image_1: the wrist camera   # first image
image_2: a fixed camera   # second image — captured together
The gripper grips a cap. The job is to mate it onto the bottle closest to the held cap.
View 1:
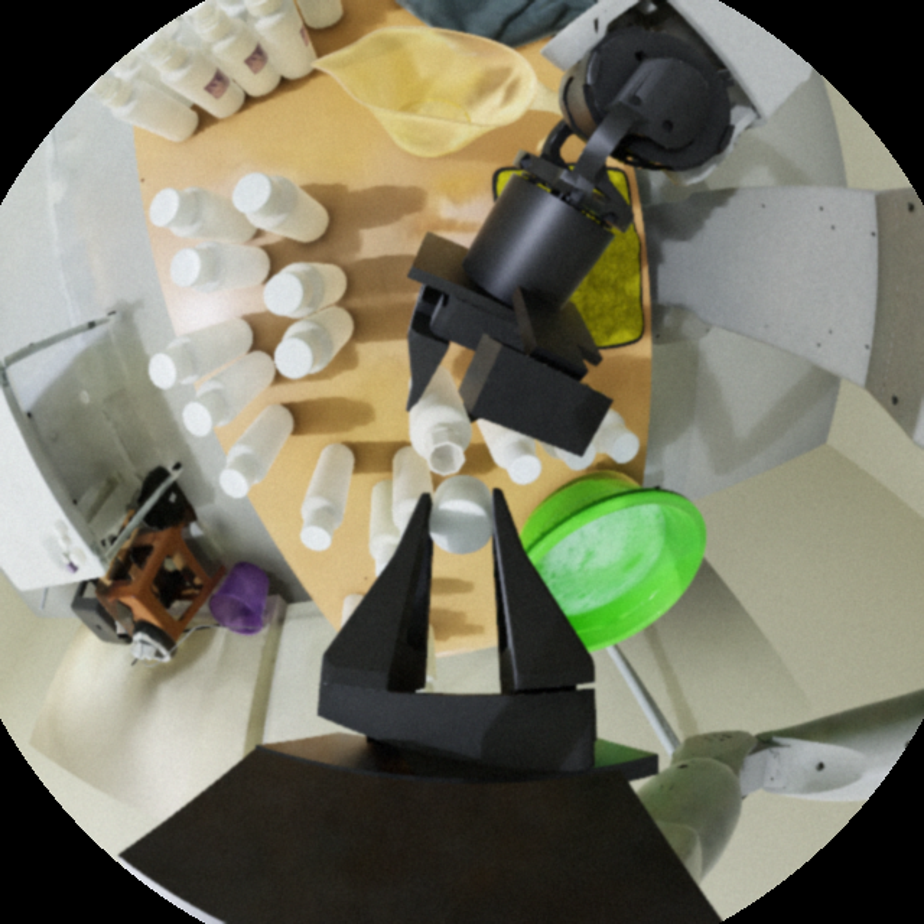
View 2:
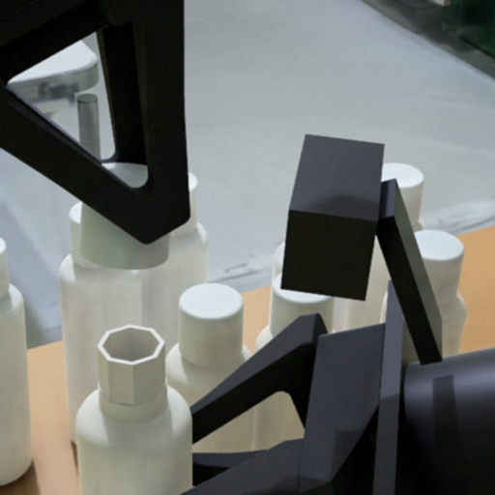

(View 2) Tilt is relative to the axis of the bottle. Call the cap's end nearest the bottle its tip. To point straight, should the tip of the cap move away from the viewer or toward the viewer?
away
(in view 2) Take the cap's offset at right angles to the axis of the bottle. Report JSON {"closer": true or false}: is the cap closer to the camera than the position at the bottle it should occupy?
{"closer": true}
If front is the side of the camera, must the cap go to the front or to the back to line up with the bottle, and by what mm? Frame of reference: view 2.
To the back, 3.9 mm.
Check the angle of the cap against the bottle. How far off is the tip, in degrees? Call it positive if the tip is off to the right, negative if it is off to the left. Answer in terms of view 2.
-6°
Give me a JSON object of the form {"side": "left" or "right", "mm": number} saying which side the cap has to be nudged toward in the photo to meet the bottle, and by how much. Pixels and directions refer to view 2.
{"side": "right", "mm": 1.3}
